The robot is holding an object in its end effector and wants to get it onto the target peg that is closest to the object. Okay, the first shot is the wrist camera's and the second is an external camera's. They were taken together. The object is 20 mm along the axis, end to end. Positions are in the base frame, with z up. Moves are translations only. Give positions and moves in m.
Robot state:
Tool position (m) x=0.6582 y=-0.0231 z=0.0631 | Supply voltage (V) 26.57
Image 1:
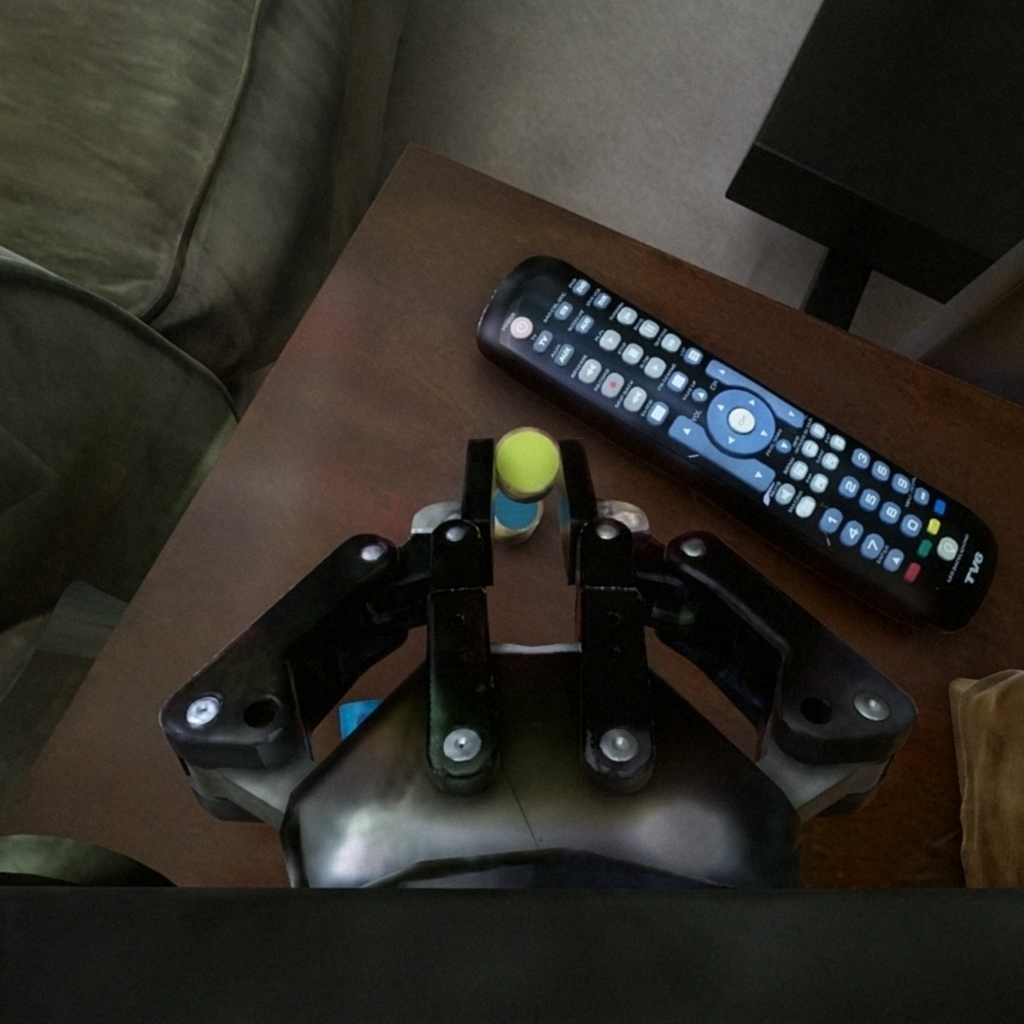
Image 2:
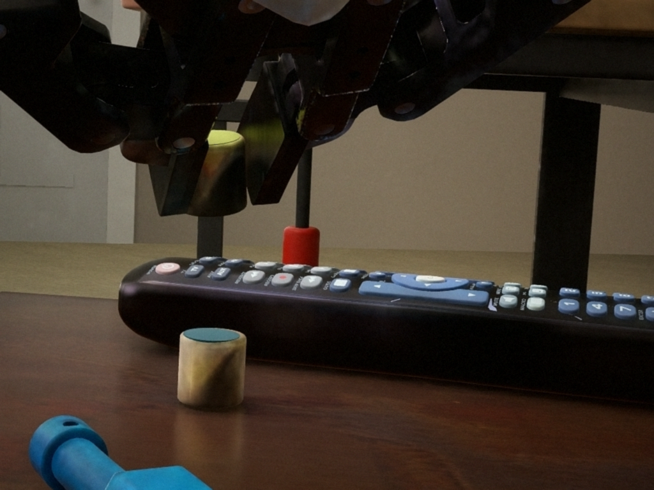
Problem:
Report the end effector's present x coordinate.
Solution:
0.6582 m
